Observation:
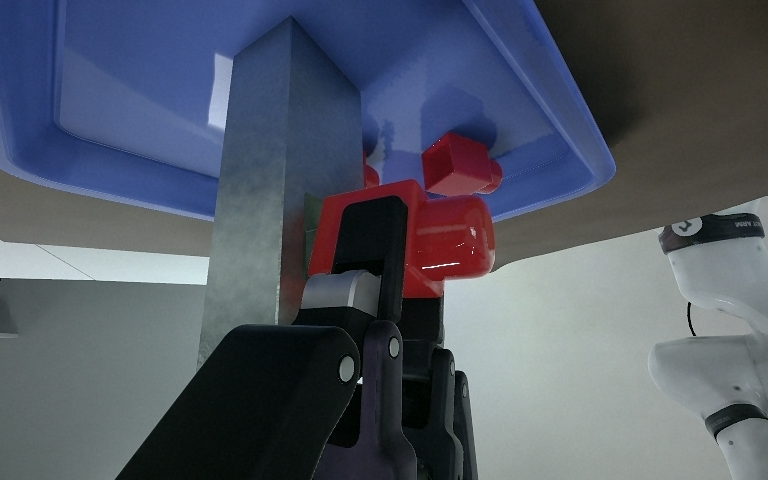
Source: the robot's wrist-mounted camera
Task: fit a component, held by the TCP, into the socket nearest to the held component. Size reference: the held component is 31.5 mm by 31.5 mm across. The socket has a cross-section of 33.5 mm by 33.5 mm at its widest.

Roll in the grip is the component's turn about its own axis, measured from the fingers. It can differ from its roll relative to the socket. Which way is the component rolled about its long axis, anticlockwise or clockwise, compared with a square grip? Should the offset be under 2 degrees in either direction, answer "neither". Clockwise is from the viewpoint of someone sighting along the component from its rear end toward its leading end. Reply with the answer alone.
neither

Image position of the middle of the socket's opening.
(333,243)

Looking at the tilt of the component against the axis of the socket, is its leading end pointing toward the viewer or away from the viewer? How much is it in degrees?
Away, 1 degree

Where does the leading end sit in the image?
(341,250)

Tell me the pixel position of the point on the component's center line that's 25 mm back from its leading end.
(397,244)

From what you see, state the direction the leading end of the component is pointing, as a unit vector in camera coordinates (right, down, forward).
[-0.87, 0.10, 0.48]

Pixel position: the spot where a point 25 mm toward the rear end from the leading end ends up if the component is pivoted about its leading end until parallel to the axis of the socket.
(397,237)

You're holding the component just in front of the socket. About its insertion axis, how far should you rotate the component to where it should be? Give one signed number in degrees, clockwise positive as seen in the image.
-10°

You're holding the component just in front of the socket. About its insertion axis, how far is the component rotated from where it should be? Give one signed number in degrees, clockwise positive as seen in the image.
+10°

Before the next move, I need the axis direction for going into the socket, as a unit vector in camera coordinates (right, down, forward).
[-0.86, 0.19, 0.46]

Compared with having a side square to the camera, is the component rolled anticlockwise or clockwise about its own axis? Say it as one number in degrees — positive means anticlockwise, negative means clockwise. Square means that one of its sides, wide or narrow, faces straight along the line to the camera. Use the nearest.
-26

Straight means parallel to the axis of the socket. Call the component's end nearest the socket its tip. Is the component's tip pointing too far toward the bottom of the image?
No

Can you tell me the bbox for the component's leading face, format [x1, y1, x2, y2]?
[306, 195, 367, 299]

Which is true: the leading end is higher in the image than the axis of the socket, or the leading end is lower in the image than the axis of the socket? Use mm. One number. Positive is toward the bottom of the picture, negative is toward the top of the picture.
+3.2
